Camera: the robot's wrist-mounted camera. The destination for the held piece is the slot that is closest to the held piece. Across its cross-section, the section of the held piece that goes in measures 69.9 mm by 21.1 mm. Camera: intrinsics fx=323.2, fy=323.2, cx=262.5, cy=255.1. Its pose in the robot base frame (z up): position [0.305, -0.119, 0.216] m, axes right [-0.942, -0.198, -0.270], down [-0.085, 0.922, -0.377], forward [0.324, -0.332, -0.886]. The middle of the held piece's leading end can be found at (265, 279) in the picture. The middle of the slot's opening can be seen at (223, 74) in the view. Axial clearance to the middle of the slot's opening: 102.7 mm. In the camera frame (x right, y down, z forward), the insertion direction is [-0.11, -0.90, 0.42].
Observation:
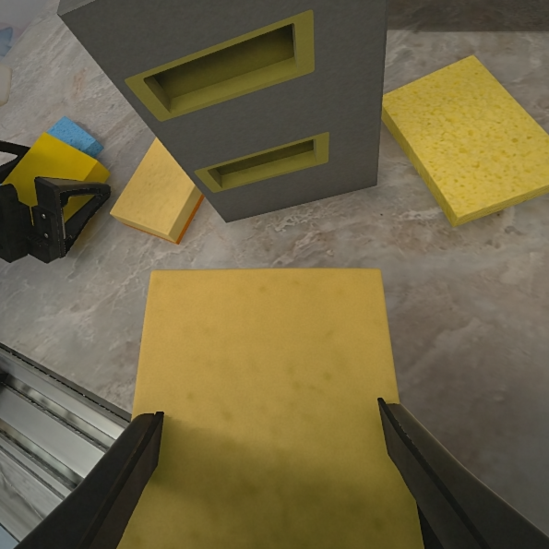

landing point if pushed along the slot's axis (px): (240, 73)
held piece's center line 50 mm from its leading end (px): (268, 455)
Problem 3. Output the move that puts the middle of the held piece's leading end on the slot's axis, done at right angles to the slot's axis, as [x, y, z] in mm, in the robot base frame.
[7.1, 2.4, 2.2]
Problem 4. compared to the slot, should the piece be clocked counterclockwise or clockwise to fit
counterclockwise
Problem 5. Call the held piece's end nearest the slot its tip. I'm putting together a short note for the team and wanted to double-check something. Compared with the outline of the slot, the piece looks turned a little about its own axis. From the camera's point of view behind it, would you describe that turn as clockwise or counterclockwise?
Clockwise
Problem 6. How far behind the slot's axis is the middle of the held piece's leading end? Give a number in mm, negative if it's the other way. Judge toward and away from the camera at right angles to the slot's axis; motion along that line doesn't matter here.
0.1
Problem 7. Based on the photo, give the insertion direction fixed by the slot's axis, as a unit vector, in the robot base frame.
[0.32, -0.95, 0.00]
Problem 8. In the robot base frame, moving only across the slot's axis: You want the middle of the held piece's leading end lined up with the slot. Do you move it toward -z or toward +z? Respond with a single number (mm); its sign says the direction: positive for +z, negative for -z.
2.2
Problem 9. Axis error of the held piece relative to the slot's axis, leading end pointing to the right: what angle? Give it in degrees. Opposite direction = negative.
5.6
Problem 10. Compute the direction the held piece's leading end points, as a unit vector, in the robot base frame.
[0.23, -0.97, -0.04]
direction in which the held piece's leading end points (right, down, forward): [-0.01, -0.90, 0.43]
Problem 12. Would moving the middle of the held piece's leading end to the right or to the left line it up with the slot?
left
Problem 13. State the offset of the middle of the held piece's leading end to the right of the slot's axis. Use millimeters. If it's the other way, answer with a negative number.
7.8
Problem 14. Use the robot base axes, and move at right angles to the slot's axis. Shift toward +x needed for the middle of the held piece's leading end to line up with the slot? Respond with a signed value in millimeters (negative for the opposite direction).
7.1
